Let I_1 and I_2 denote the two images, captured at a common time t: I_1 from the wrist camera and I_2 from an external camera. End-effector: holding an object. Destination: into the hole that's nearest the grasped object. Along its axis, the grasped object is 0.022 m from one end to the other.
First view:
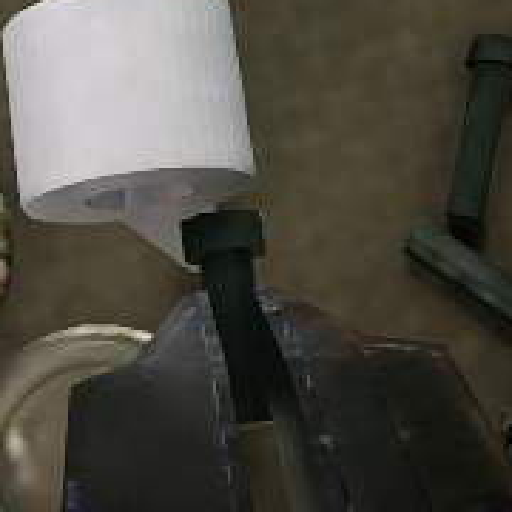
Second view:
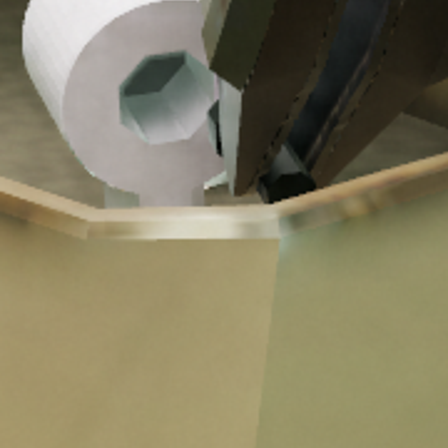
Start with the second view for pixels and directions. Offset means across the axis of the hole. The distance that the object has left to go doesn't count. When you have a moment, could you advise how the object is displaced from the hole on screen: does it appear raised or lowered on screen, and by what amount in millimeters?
Lowered, 2.4 mm
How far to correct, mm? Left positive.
8.2 mm
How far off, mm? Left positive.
-8.2 mm
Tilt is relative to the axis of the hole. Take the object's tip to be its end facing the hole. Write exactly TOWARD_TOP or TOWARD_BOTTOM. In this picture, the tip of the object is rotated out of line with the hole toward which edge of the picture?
TOWARD_BOTTOM
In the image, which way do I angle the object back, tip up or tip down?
Tip up
